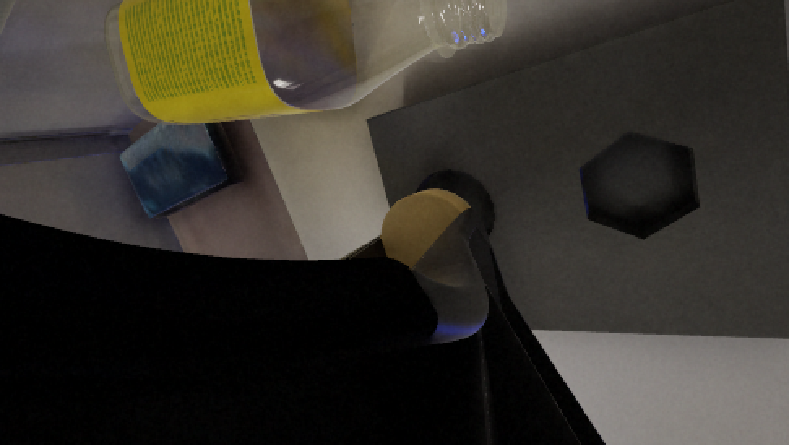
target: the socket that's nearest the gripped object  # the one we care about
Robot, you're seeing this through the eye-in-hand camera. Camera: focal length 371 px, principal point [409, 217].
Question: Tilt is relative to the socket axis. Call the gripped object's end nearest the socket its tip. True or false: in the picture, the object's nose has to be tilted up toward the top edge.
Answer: True
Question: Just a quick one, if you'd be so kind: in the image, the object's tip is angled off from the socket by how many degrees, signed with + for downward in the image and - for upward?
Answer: +7°
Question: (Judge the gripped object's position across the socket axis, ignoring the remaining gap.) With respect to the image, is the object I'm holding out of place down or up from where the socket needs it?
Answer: down
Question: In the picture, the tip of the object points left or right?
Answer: left
